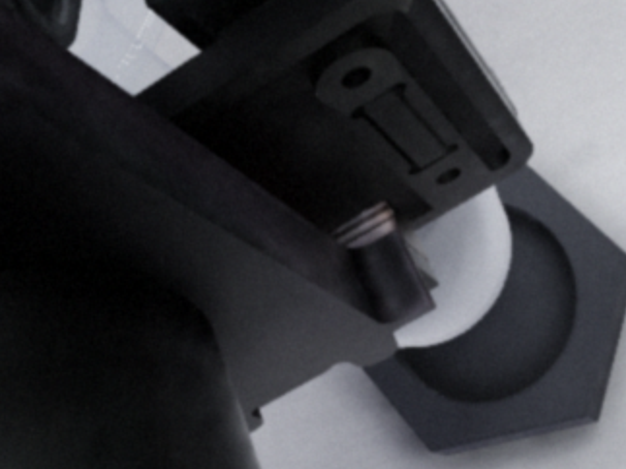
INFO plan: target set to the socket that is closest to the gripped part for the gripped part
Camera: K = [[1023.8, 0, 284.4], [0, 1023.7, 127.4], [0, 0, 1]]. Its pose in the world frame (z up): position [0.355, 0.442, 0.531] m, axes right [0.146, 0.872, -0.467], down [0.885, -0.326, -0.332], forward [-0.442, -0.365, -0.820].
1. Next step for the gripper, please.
Shift the gripped part 12.6 mm to the right and 13.8 mm toward the bottom of the picture. Then push it straight in.
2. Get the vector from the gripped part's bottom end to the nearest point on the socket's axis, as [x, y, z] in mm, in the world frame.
[15.7, 10.1, 0.0]
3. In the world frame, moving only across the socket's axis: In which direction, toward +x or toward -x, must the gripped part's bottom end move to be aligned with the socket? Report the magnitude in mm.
+x, 15.7 mm
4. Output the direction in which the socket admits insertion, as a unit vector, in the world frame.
[0.00, 0.00, -1.00]
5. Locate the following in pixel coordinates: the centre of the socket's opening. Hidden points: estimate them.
[474, 298]
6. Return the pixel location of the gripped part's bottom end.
[418, 250]
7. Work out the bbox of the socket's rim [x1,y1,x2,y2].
[380, 200, 576, 402]
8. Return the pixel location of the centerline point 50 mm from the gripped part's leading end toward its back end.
[356, 210]
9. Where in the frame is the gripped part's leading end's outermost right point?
[511, 238]
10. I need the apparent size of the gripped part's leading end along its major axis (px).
191 px
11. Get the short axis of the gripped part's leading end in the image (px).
175 px
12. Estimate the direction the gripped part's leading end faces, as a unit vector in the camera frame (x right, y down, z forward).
[0.46, 0.33, 0.82]
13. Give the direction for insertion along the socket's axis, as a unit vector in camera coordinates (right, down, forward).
[0.47, 0.33, 0.82]
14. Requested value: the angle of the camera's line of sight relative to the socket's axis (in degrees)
21°
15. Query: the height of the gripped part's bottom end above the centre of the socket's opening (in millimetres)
16.3 mm
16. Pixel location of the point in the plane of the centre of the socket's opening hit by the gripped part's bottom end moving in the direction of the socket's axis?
[435, 261]
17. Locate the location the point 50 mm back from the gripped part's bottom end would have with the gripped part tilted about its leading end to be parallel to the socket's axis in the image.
[355, 209]
